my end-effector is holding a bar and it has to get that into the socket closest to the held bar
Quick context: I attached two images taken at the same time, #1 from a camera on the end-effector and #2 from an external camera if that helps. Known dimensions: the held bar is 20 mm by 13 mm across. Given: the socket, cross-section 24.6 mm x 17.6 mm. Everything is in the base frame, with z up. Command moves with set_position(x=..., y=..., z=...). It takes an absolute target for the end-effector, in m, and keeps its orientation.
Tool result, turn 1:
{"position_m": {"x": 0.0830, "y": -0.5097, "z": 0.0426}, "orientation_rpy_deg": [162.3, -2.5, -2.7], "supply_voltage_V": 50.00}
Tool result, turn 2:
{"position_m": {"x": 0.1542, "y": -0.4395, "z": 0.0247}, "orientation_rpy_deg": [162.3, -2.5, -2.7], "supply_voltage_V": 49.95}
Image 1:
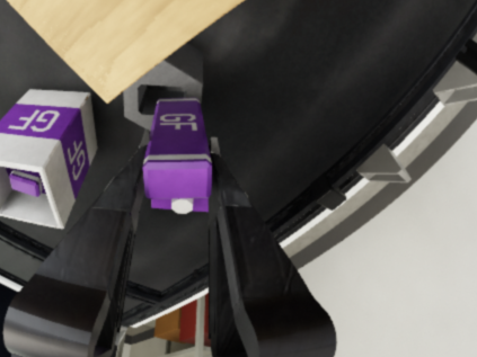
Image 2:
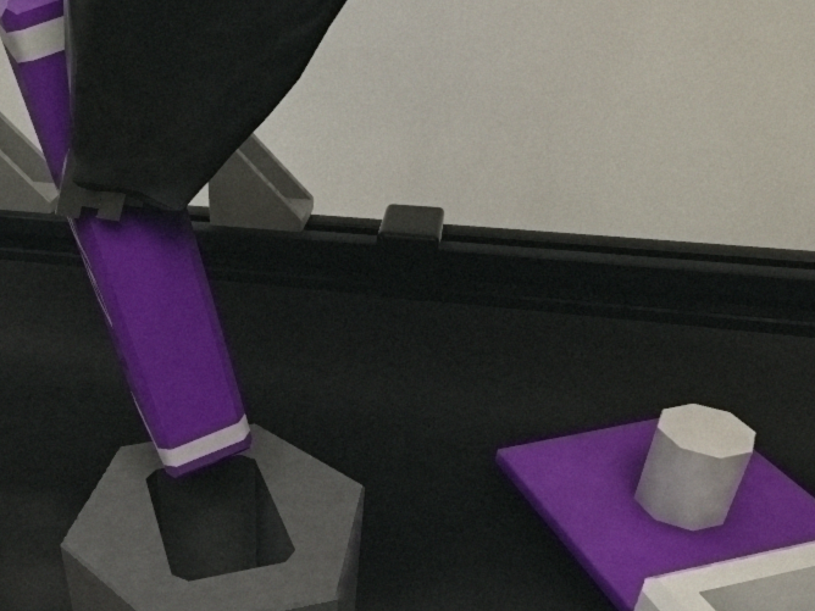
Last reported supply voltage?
49.95 V
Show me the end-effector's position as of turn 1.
{"x": 0.0830, "y": -0.5097, "z": 0.0426}
